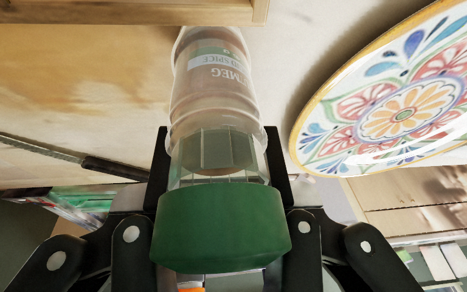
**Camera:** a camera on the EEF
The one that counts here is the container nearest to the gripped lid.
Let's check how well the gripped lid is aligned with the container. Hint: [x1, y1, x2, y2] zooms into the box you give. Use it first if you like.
[170, 100, 350, 280]
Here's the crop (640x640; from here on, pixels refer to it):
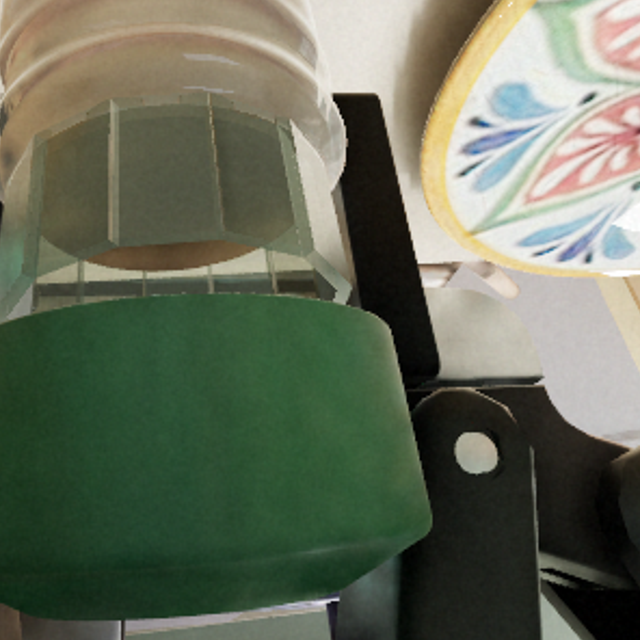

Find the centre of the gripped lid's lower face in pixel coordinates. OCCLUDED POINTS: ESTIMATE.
(180, 353)

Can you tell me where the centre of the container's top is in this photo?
(176, 320)

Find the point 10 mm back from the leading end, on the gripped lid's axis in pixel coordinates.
(183, 467)

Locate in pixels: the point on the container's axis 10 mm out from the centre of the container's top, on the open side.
(182, 425)

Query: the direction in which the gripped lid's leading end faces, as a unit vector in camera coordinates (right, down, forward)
[-0.06, -0.88, 0.46]

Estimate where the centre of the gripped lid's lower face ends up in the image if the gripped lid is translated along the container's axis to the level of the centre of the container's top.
(178, 320)

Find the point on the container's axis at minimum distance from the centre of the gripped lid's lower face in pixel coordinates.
(178, 353)

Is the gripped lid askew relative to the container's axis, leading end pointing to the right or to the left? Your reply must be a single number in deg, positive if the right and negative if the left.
1.4

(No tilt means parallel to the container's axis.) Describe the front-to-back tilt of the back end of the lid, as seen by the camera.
Leaning away from the camera

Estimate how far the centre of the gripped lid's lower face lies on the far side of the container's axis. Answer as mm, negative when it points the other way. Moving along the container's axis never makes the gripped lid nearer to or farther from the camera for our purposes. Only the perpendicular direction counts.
0.0

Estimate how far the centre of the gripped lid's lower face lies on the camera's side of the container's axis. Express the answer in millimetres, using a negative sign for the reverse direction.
0.0
